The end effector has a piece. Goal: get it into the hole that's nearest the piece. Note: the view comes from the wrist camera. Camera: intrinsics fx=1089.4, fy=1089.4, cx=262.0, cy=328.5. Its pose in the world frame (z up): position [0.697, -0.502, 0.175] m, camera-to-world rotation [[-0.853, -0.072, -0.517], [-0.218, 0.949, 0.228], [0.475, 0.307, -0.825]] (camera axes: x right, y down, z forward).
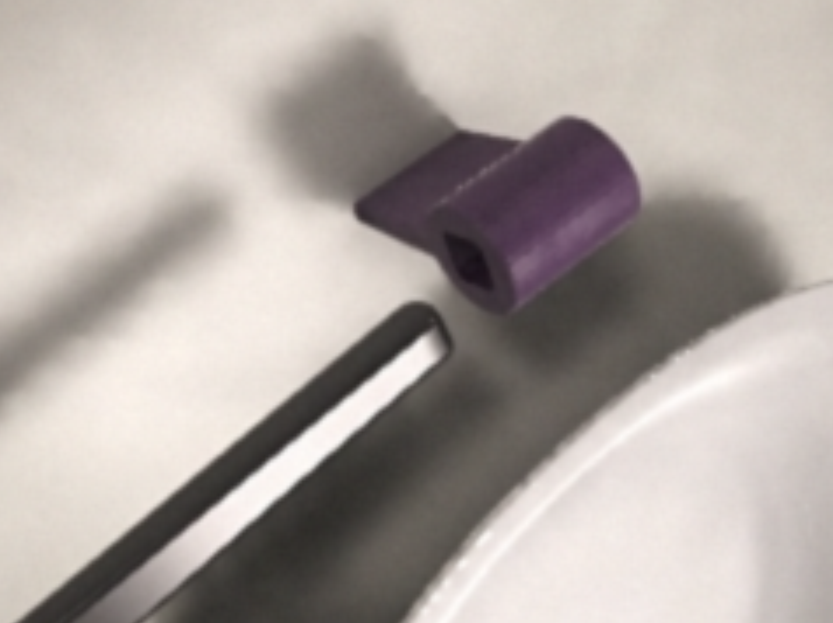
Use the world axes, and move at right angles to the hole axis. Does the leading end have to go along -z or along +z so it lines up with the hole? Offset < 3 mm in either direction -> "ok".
-z

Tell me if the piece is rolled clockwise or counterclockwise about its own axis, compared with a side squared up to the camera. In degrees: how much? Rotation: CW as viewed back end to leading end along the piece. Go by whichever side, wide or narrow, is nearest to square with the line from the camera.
Can't tell exactly from this view: probably between 60.0° clockwise and 31.0° clockwise. I'd look again from closer, or from another side.

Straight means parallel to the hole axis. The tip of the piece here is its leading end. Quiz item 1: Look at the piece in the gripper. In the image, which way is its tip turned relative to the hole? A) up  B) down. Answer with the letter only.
A

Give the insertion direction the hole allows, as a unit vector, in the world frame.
[-0.76, -0.65, 0.00]

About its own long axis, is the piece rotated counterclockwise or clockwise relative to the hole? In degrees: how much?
Hard to tell from this view: somewhere between 16.0° clockwise and 13.0° counterclockwise. I'd look again from closer, or from another side.

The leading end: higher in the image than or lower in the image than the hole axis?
Lower

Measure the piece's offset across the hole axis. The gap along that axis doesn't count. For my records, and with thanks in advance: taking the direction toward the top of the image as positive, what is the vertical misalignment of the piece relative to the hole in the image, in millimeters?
-5 mm

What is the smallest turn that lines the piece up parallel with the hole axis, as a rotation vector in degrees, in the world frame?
[0, 0, -4]

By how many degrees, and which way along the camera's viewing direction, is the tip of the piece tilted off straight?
2.5° toward the camera

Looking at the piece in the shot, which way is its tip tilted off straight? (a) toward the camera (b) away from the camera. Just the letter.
a
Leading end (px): (438, 319)
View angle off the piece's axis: 70.6°
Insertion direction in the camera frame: [0.79, -0.56, 0.25]
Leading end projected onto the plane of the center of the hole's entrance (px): (488, 282)
